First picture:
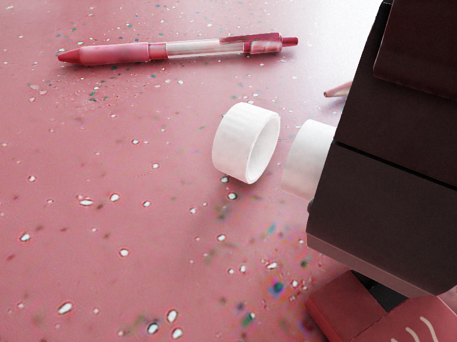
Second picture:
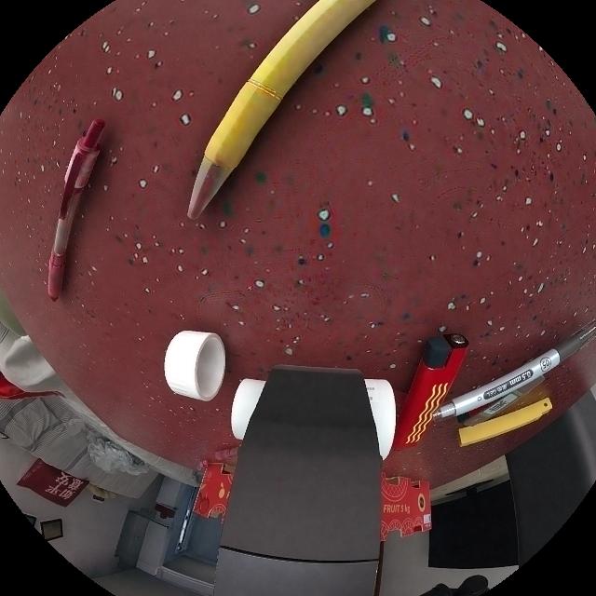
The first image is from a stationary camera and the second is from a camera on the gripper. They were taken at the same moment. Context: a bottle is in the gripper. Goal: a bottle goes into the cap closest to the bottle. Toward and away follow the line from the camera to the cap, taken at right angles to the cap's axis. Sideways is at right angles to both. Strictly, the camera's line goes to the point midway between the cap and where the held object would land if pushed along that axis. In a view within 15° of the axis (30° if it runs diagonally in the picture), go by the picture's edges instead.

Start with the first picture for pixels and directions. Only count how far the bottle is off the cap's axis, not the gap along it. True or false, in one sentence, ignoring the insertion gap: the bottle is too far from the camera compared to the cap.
False, it is not too far from the camera.
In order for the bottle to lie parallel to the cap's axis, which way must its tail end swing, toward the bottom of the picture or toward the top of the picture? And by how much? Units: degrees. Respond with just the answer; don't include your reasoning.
1° down
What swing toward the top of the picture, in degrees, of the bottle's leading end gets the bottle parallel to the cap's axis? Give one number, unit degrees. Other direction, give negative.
1
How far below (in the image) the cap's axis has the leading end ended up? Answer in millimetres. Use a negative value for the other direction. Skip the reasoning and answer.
-2.2
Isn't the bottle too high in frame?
Yes
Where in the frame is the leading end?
(296,155)
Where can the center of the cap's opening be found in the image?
(263,149)
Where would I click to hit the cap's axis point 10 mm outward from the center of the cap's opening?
(286,158)
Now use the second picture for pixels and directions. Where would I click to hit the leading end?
(243,408)
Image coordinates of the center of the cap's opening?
(211,367)
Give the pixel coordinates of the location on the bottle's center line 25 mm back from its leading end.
(303,417)
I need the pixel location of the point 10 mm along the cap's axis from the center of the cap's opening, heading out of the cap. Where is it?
(232,370)
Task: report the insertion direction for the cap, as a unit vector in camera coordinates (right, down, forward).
[-0.99, -0.05, 0.12]
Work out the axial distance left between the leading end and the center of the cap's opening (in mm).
16.5
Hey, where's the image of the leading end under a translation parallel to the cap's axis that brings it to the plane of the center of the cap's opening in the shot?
(208,402)
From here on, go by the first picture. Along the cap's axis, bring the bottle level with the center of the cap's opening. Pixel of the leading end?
(254,139)
